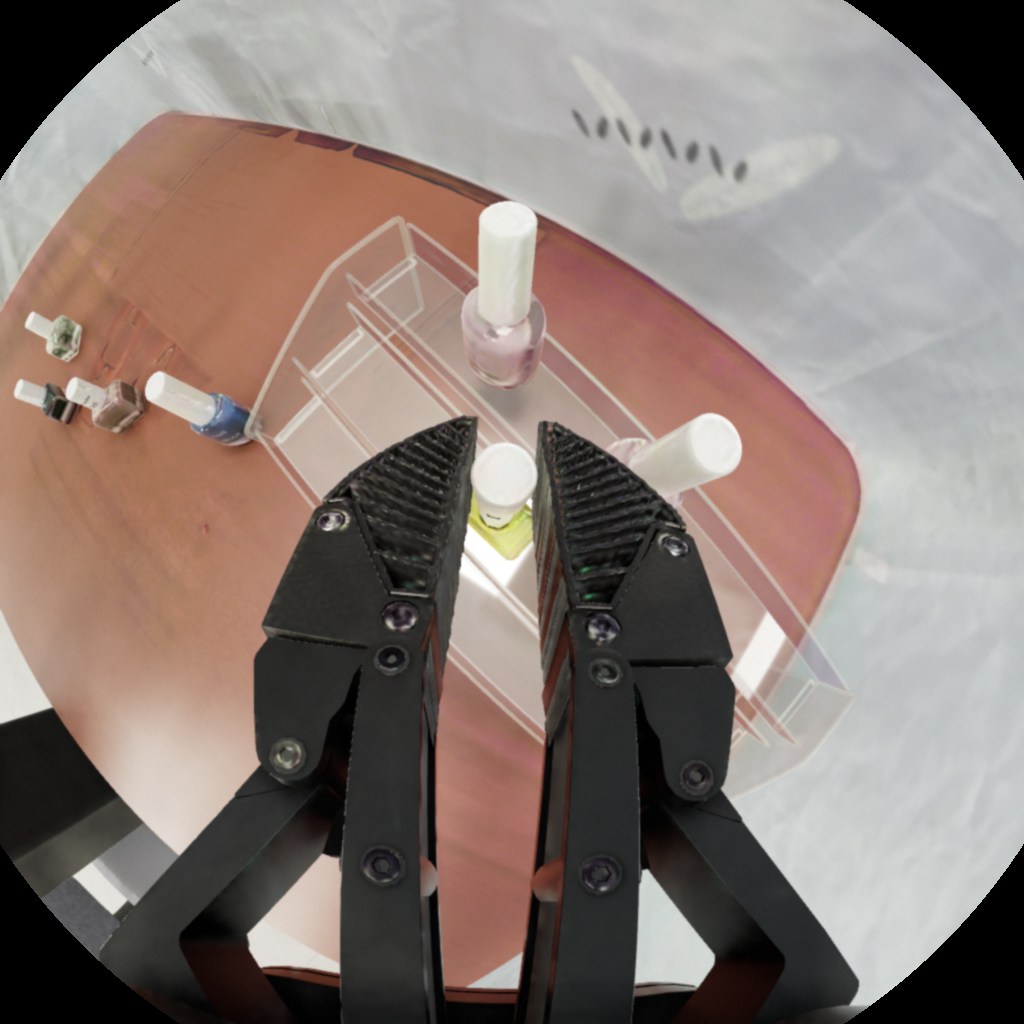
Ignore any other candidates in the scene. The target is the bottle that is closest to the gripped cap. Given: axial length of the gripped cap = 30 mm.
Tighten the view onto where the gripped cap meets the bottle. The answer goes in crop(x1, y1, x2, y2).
crop(450, 420, 560, 530)
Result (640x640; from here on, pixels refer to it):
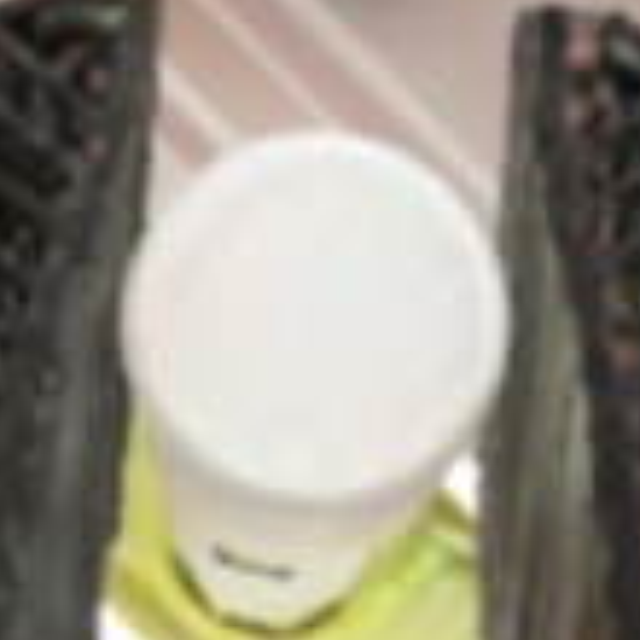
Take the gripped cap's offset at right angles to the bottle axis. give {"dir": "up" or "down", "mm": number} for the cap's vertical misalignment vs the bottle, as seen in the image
{"dir": "up", "mm": 3.8}
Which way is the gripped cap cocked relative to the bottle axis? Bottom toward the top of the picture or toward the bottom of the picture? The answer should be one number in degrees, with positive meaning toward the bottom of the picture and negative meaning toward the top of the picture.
0
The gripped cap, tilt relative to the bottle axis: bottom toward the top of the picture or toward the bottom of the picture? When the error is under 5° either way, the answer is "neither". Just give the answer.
neither
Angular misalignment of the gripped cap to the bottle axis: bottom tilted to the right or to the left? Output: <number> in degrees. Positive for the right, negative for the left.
0
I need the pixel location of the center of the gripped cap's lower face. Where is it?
[300, 416]
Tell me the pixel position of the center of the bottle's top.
[273, 491]
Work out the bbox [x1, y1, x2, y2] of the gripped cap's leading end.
[146, 265, 454, 570]
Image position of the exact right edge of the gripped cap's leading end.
[455, 417]
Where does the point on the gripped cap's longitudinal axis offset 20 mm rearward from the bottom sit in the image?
[310, 355]
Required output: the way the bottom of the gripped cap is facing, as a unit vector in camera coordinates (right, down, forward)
[-0.05, 0.09, 1.00]
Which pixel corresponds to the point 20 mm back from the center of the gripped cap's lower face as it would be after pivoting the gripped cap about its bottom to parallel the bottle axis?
[307, 358]
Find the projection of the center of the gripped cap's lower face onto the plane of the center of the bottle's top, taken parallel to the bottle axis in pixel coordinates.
[300, 420]
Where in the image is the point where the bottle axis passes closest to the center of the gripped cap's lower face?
[273, 488]
